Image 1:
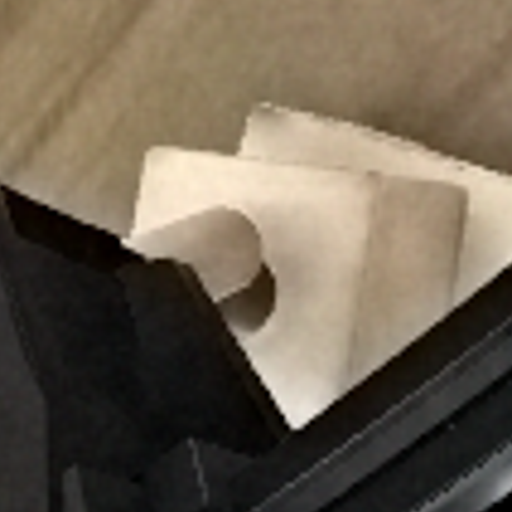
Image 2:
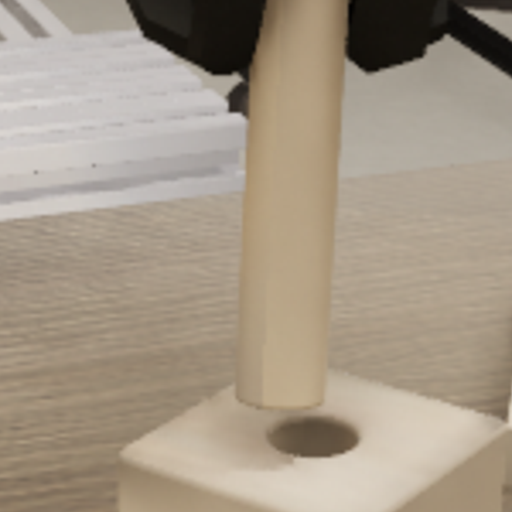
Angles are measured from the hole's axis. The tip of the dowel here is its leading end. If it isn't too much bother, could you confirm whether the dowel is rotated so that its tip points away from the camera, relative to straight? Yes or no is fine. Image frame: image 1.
Yes

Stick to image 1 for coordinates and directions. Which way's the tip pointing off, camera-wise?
Away from the camera.

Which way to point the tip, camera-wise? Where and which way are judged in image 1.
Toward the camera.

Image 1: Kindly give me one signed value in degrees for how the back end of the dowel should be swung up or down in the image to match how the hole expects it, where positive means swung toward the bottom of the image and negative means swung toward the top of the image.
-13°

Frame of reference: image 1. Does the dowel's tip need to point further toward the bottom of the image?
Yes

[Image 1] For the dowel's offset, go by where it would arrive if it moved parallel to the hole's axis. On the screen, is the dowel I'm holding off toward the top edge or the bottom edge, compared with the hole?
top

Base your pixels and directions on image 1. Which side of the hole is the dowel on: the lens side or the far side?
the lens side

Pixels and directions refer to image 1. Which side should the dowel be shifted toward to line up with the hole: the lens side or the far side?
the far side
